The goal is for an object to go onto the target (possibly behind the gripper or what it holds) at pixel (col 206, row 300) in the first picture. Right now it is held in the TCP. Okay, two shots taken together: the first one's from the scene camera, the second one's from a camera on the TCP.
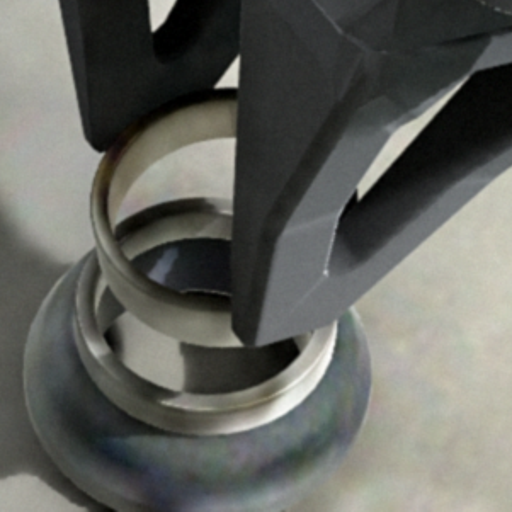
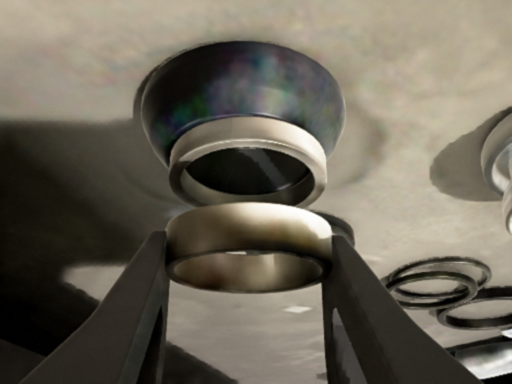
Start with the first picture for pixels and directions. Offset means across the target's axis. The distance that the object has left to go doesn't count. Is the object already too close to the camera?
No
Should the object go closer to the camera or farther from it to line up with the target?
Closer
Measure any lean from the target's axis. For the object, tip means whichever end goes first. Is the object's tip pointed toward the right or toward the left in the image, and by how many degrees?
Toward the right, 5°
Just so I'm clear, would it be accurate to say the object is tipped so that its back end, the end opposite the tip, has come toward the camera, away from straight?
Yes
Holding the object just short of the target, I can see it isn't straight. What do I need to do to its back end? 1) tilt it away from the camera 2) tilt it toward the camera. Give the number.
1
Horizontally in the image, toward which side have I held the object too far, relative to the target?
The right.
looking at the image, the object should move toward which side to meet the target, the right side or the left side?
the left side
